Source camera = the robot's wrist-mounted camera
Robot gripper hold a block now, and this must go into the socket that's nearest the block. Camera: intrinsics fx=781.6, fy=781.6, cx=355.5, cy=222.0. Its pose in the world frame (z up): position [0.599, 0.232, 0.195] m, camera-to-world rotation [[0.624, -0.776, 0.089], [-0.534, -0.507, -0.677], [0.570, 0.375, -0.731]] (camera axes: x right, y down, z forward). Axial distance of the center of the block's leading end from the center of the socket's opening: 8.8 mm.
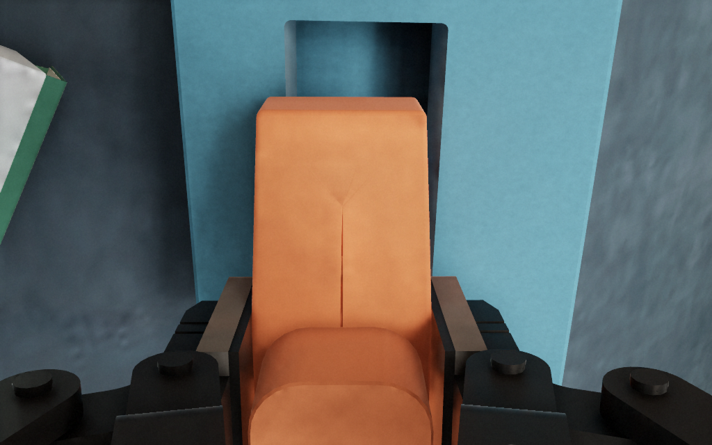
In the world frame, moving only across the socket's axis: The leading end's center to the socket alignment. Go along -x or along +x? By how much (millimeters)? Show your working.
Move right ≈ 4.4 mm, along [0.62, -0.54, 0.57]
Move farther from the camera ≈ -13.0 mm, along [-0.67, -0.74, 0.02]
x: 4.4 × 0.62 + -13.0 × -0.67 = 11.4 mm
Answer: +x, 11.4 mm

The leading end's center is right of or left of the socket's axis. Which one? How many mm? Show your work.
Leading end at (342, 244), socket at (363, 173)
Gap along the axis ≈ 8.8 mm
Pushed straight in, it lands at (343, 227)
Its miss has a component of 19.8 px left
Scale that way ≈ 4.5 px/mm
Offset = 19.8 / 4.5 = 4.4 mm
Answer: left, 4.4 mm

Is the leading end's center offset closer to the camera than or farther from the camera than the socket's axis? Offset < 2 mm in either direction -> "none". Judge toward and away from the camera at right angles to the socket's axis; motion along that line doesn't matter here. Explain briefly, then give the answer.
Leading end at (342, 244), socket at (363, 173)
Gap along the axis ≈ 8.8 mm
Pushed straight in, it lands at (343, 227)
Its miss has a component of 53.4 px farther from the camera
Scale that way ≈ 4.12 px/mm
Offset = 53.4 / 4.12 = 13.0 mm
Answer: farther

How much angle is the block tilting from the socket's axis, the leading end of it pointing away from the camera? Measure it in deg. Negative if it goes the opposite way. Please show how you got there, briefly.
If it were straight, the block would be seen about 27° from end-on
It's seen about 19° from end-on
Its rear end leans 27 - 19 = 8° closer to the camera, so its leading end points farther from the camera
Answer: +8

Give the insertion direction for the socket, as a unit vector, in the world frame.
[0.41, -0.39, -0.82]

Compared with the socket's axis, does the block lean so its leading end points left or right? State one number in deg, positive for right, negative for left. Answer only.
0

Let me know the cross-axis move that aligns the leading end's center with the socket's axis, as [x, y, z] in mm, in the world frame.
[11.4, 7.3, 2.3]

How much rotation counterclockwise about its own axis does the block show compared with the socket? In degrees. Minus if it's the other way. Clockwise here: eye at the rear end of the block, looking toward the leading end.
+1

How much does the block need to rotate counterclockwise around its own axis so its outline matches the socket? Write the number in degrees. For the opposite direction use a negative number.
-1

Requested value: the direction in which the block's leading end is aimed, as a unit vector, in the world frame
[0.31, -0.49, -0.81]
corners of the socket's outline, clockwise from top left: (283, 20), (448, 22), (430, 303), (290, 302)
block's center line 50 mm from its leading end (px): (340, 349)
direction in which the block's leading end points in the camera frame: [-0.01, -0.29, 0.96]
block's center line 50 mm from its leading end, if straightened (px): (337, 389)
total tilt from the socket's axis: 8°
